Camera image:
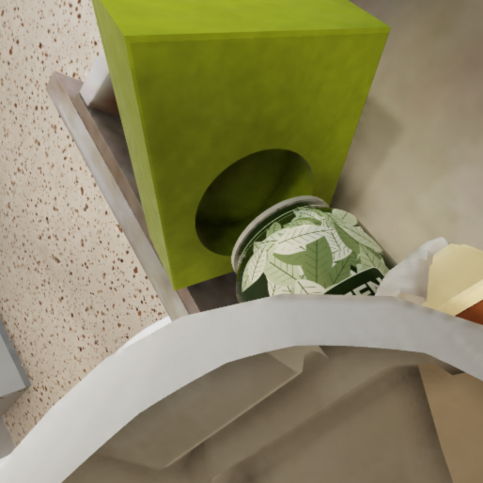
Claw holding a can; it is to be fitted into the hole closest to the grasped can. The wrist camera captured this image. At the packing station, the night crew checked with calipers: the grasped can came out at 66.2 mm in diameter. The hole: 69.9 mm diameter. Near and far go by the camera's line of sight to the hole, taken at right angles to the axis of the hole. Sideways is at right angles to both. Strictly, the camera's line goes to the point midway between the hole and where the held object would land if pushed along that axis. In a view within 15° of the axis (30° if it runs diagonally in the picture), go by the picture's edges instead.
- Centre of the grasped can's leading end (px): (281, 240)
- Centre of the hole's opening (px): (257, 209)
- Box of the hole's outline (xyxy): [195, 148, 313, 256]
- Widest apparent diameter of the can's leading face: 114 px
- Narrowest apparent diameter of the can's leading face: 61 px
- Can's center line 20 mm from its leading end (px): (303, 270)
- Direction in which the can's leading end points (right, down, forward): [-0.49, -0.76, 0.42]
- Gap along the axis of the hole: 27.5 mm
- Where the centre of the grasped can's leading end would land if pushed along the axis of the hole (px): (256, 204)
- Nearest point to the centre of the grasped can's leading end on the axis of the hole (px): (283, 245)
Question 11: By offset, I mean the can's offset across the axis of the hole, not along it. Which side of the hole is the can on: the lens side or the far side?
the lens side
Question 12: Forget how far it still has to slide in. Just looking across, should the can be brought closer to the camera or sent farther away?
farther away
